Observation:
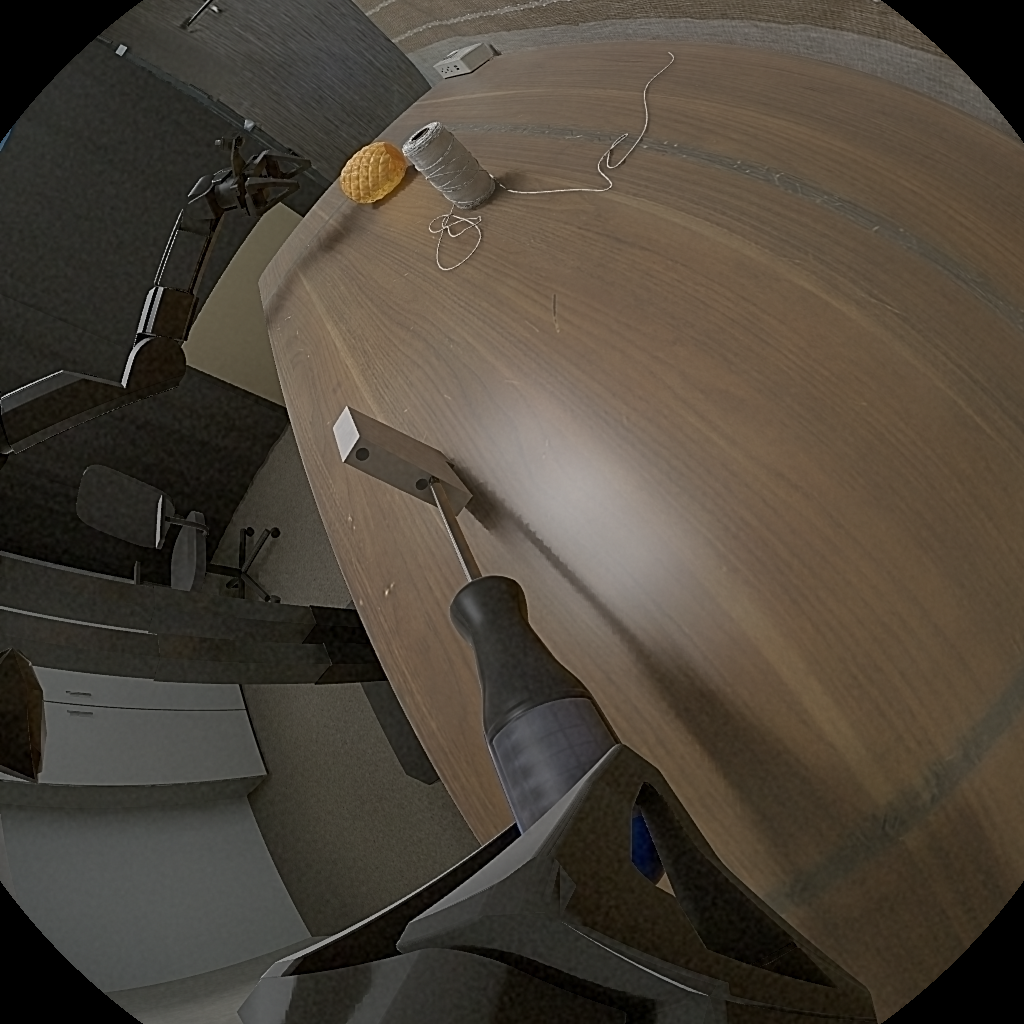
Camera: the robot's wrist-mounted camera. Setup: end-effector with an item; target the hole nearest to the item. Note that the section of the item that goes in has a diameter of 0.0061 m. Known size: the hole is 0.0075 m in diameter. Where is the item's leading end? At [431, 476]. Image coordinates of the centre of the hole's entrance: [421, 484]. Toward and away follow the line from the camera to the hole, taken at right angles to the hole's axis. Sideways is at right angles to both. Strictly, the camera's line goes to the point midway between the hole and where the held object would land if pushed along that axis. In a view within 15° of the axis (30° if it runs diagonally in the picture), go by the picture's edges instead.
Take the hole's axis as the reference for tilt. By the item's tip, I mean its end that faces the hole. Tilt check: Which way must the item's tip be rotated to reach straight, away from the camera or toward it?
The tip must be rotated 6.0° toward the camera.
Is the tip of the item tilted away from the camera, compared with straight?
Yes
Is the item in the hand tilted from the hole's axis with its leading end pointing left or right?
Right
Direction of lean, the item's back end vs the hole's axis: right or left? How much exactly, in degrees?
5.9° left
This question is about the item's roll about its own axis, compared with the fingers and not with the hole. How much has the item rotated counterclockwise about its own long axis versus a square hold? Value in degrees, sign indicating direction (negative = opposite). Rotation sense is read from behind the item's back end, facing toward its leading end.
9.0
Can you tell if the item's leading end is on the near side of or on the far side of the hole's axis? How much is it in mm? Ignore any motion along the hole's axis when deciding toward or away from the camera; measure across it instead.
0.9 mm to the near side
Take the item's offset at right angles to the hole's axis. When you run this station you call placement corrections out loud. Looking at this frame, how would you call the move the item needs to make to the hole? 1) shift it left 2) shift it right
1
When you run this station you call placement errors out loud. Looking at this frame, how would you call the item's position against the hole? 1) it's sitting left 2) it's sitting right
2
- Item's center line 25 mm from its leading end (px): [440, 497]
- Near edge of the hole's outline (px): [418, 479]
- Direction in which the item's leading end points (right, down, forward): [-0.33, -0.50, 0.80]
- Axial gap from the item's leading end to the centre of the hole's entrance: 0.4 mm
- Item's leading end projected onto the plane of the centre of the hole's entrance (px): [431, 476]
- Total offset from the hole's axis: 7.3 mm
